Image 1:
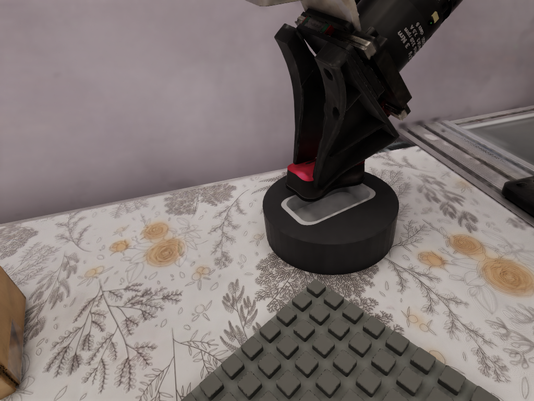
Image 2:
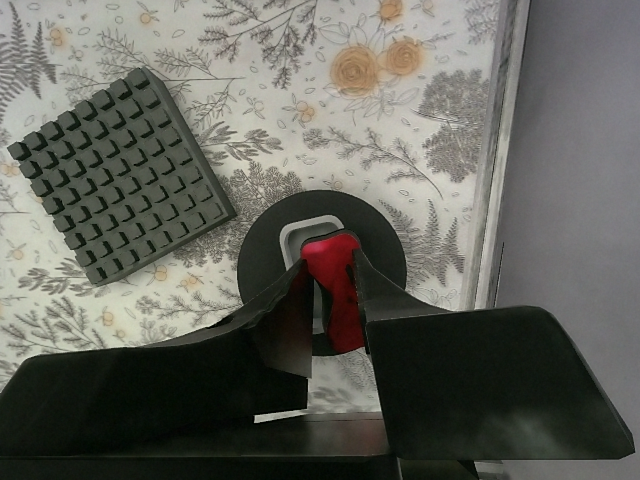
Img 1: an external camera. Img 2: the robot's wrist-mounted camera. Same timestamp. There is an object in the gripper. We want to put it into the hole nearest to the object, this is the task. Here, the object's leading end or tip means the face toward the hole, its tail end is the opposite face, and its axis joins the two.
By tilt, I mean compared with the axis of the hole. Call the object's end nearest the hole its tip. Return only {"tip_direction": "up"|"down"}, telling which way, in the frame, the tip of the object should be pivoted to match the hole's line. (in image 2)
{"tip_direction": "down"}
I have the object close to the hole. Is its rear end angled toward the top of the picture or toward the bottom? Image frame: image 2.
Bottom
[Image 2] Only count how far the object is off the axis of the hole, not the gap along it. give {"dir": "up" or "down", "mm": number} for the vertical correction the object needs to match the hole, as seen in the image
{"dir": "up", "mm": 2.9}
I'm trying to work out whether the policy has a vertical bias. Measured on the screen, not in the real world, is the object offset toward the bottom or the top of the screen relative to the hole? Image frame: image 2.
Bottom
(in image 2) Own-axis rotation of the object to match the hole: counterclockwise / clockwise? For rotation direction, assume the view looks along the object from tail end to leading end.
clockwise
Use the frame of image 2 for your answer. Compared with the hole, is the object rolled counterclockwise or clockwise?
counterclockwise
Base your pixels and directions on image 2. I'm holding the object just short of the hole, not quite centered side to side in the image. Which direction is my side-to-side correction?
Leftward.
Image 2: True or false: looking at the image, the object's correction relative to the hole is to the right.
False
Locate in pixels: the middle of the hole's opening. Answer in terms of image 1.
(328, 198)
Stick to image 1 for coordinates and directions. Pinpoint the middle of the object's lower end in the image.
(325, 183)
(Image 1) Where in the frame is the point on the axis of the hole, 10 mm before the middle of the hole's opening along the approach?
(328, 189)
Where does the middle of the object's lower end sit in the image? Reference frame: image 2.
(340, 283)
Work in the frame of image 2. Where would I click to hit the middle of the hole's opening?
(321, 276)
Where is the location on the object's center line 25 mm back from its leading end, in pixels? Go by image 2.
(342, 298)
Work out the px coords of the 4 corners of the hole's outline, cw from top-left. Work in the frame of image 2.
(280, 232), (338, 219), (360, 318), (304, 330)
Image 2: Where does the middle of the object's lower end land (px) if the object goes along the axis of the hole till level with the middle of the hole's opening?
(339, 280)
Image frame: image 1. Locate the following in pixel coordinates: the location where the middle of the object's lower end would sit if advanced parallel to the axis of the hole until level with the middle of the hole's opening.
(325, 190)
